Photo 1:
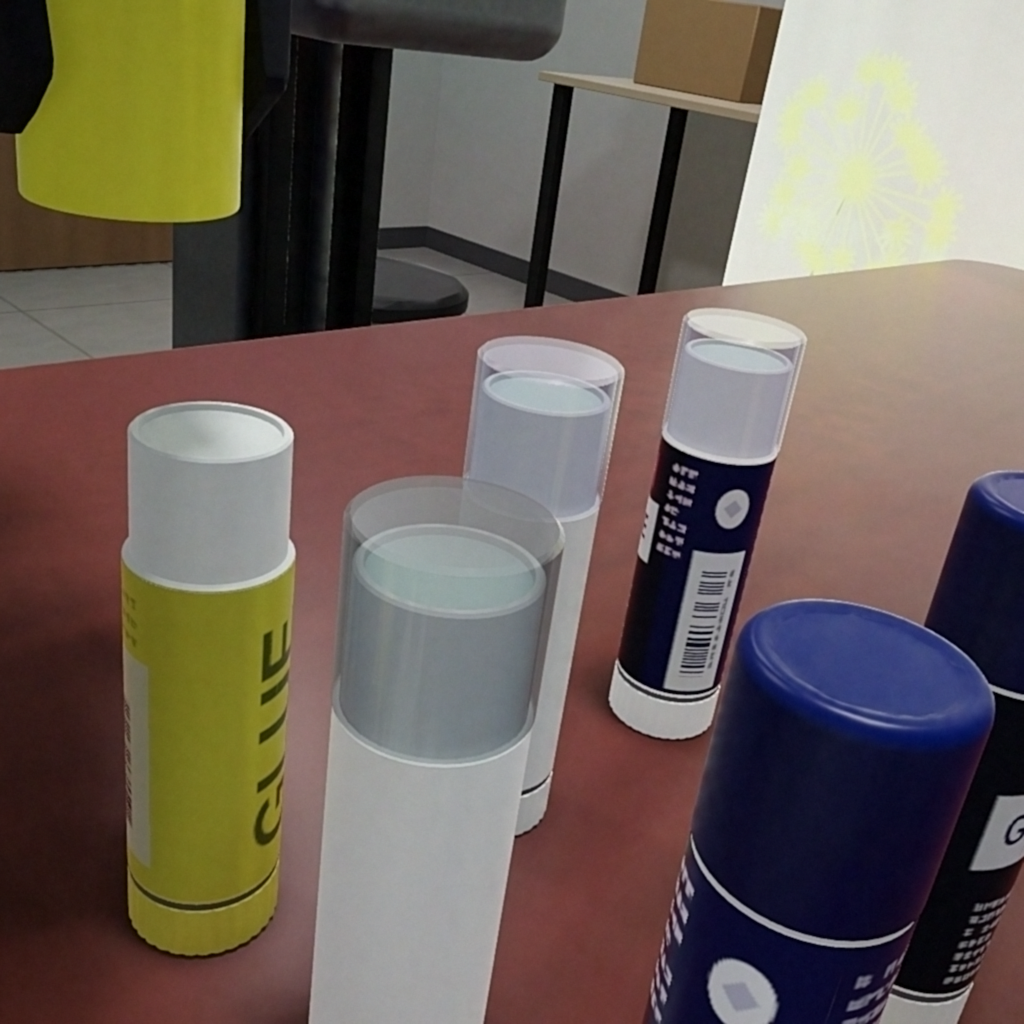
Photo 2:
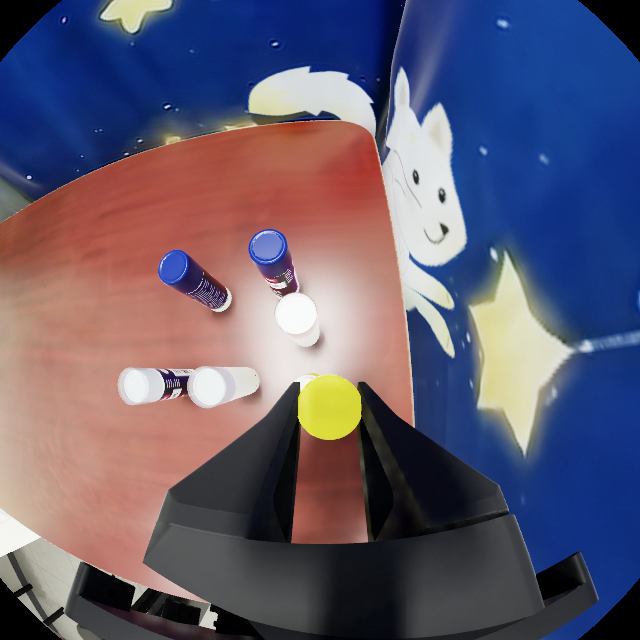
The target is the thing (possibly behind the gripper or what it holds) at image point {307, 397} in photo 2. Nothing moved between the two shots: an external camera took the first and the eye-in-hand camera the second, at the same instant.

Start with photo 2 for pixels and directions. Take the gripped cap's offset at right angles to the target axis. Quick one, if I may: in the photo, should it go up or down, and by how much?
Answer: Down, 1.7 mm
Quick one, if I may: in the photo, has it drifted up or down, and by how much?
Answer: Up, 1.7 mm
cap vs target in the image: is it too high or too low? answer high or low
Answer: high
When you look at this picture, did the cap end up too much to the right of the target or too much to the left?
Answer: right
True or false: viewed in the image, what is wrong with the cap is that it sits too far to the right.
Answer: True
